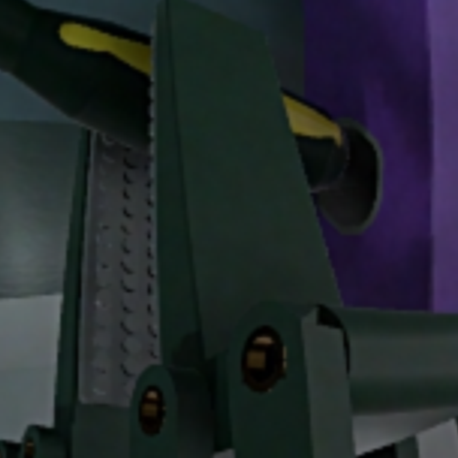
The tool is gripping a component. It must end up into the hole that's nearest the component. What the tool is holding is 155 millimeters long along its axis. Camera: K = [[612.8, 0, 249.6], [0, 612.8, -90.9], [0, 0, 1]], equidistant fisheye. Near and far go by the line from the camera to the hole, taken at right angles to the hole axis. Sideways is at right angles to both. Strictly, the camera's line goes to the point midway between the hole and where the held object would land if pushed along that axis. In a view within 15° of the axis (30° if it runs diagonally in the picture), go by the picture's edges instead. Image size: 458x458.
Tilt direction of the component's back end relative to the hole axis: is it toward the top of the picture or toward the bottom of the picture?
Up

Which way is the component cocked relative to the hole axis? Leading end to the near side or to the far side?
Far side

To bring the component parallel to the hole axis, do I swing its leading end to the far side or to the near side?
Near side
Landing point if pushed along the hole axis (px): (359, 158)

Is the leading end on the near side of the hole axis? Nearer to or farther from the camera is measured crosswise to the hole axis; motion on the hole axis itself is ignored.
Yes

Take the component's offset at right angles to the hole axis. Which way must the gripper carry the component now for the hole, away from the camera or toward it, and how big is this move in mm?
Away from the camera, 6.6 mm.
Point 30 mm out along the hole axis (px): (236, 185)
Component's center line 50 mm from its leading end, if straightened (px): (125, 168)
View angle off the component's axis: 52°
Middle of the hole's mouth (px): (345, 176)
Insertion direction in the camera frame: [0.91, 0.13, 0.40]
